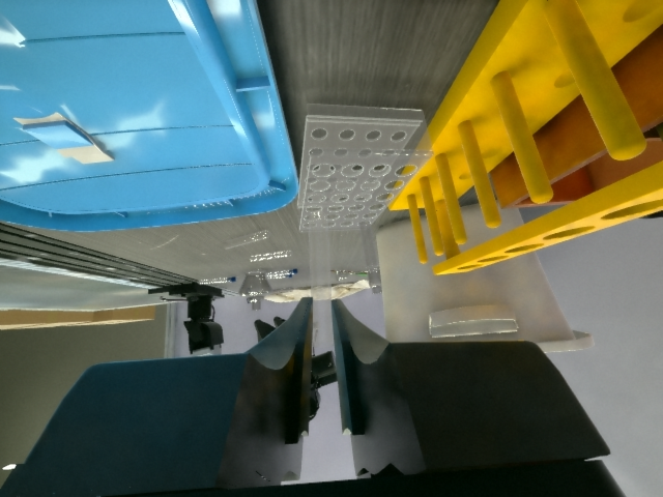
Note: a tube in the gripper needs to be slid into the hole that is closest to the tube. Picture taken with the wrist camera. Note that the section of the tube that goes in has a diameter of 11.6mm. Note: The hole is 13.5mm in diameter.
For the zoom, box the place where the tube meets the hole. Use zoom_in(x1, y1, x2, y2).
zoom_in(200, 130, 370, 300)
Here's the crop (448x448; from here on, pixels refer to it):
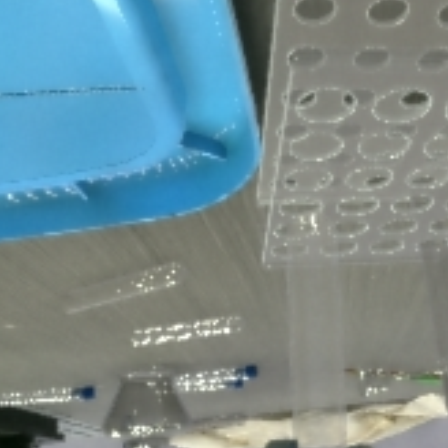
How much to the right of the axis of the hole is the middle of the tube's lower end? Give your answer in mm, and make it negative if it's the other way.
-6.2
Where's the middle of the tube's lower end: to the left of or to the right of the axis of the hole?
Left
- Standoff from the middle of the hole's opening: 25.9 mm
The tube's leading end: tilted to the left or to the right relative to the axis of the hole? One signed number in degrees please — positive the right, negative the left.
4
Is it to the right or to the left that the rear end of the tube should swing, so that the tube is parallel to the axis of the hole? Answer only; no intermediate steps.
Right
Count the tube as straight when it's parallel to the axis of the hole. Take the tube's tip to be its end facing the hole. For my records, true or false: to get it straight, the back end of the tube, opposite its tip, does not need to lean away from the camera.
True
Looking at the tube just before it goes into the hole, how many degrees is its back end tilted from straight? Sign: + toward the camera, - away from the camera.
-10°
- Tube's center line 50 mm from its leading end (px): (319, 434)
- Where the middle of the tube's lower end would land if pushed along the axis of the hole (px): (300, 110)
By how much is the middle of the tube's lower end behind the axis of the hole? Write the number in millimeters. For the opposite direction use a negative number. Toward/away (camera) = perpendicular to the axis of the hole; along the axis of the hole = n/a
0.2
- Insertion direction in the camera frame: [-0.11, -0.96, 0.26]
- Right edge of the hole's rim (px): (355, 104)
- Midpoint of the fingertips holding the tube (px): (320, 437)
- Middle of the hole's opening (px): (326, 107)
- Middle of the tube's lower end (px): (311, 211)
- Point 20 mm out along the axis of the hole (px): (335, 183)
